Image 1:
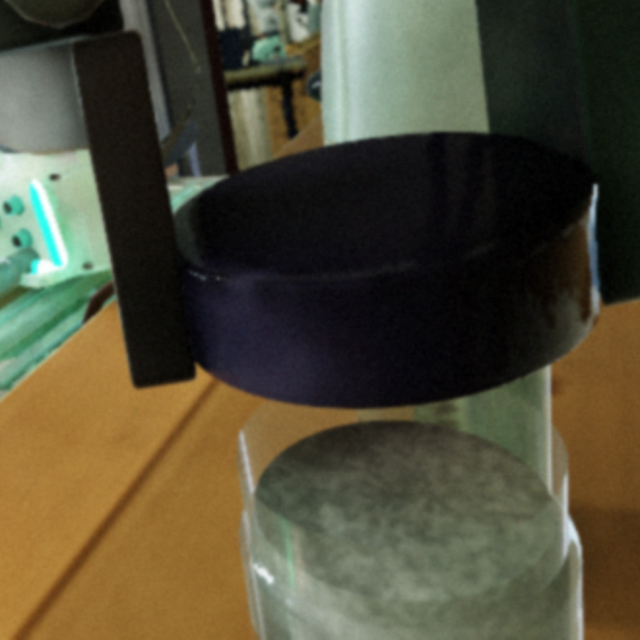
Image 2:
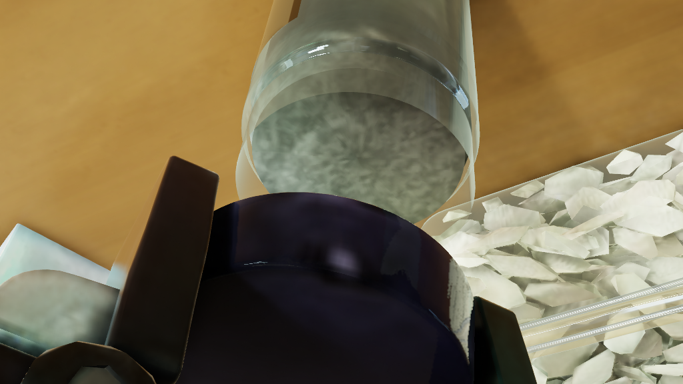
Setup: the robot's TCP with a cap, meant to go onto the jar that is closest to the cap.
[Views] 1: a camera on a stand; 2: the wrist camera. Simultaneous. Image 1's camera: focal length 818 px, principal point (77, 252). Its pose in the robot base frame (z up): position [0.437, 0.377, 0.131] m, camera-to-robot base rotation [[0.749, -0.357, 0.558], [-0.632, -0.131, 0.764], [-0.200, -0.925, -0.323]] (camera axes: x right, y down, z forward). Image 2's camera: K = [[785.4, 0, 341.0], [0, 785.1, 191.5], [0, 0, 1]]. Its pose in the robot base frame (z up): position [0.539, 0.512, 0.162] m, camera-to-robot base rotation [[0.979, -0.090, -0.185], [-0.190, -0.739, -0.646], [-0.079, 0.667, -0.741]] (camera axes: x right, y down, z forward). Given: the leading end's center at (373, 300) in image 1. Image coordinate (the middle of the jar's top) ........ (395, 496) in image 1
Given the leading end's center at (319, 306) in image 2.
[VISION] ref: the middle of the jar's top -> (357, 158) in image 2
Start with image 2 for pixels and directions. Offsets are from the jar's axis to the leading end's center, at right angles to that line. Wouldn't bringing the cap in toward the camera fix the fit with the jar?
Yes
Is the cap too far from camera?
Yes
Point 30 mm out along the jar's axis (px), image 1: (376, 289)
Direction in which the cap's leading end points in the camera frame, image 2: [0.13, -0.66, 0.74]
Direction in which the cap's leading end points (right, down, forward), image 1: [0.25, 0.91, 0.34]
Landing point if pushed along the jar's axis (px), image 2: (337, 169)
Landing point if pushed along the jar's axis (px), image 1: (393, 519)
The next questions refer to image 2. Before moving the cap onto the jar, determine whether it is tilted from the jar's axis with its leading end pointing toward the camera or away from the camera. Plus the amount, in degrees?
0°
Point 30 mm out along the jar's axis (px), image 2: (344, 291)
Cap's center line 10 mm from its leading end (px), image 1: (362, 220)
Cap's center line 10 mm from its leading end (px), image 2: (308, 362)
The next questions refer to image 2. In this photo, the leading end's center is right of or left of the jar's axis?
Left
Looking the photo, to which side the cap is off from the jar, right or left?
Left
